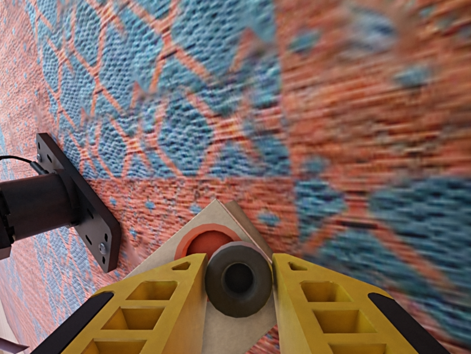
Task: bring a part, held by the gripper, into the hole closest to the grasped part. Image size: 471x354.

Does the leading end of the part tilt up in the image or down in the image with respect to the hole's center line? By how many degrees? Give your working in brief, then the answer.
Leading end at [239, 275]
10 mm back along its center line: [238, 279]
If it were straight, that would be at [237, 279]
The difference has a component of 0.7 px up in the image
At about 3.06 px/mm, that's 0.7 / 3.06 = 0.2 mm
Its rear end leans asin(0.2 / 10) = 1° that way, so its leading end points down in the image
=> down, 1 degree
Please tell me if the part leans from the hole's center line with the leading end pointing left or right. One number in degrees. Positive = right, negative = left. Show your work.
Leading end at [239, 275]
10 mm back along its center line: [238, 279]
If it were straight, that would be at [237, 279]
The difference has a component of 1.1 px right
At about 2.88 px/mm, that's 1.1 / 2.88 = 0.4 mm
Its rear end leans asin(0.4 / 10) = 2° that way, so its leading end points left
=> -2
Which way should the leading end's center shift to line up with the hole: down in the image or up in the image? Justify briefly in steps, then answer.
Leading end at [239, 275], hole at [210, 261]
Gap along the axis ≈ 12.3 mm
Pushed straight in, it lands at [240, 270]
Its miss has a component of 9.1 px down in the image
Scale that way ≈ 2.43 px/mm
Offset = 9.1 / 2.43 = 3.7 mm
=> up
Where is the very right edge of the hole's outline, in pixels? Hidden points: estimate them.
[241, 261]
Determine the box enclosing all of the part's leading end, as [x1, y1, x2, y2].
[206, 241, 272, 311]
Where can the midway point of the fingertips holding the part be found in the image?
[238, 263]
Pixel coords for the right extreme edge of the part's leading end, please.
[272, 275]
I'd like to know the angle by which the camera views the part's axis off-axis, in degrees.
8 degrees
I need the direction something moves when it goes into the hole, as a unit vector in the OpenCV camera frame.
[0.07, 0.20, 0.98]
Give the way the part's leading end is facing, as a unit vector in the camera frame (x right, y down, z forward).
[0.03, 0.22, 0.97]
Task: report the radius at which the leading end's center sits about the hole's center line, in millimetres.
13.6 mm
